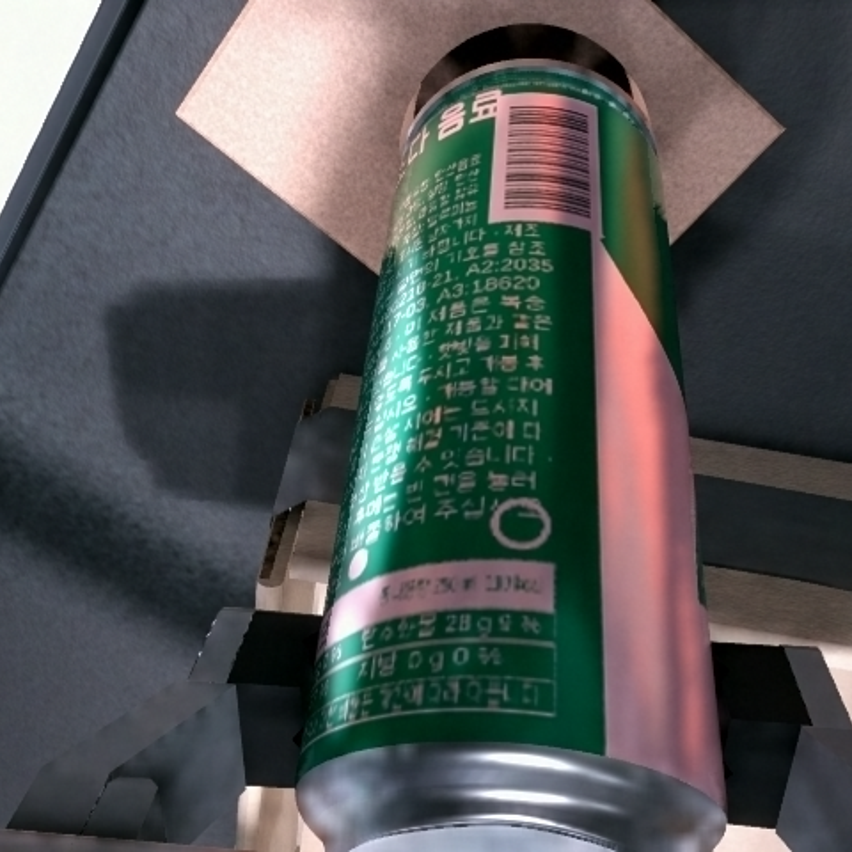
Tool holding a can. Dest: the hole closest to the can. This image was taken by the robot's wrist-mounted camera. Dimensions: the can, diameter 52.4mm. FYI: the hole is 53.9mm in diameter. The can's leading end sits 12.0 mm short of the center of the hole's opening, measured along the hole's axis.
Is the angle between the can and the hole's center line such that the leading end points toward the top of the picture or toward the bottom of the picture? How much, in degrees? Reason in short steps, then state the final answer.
Leading end at [527, 173]
50 mm back along its center line: [521, 355]
If it were straight, that would be at [531, 248]
The difference has a component of 116.5 px toward the bottom of the picture
At about 5.74 px/mm, that's 116.5 / 5.74 = 20.3 mm
Its rear end leans asin(20.3 / 50) = 24° that way, so its leading end points toward the top of the picture
Final answer: up, 24°
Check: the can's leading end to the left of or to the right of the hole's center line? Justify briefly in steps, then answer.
Leading end at [527, 173], hole at [524, 159]
Gap along the axis ≈ 12.0 mm
Pushed straight in, it lands at [527, 160]
Its miss has a component of 3.2 px right
Scale that way ≈ 4.69 px/mm
Offset = 3.2 / 4.69 = 0.7 mm
Final answer: right
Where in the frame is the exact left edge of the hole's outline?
[398, 156]
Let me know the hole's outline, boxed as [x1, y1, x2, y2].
[399, 24, 652, 278]
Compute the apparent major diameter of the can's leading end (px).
257 px
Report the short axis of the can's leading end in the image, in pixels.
211 px
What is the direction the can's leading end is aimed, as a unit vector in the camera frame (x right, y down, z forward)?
[0.09, -0.79, 0.61]
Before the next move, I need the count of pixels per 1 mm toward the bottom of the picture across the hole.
4.7
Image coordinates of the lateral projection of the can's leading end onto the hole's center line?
[524, 172]
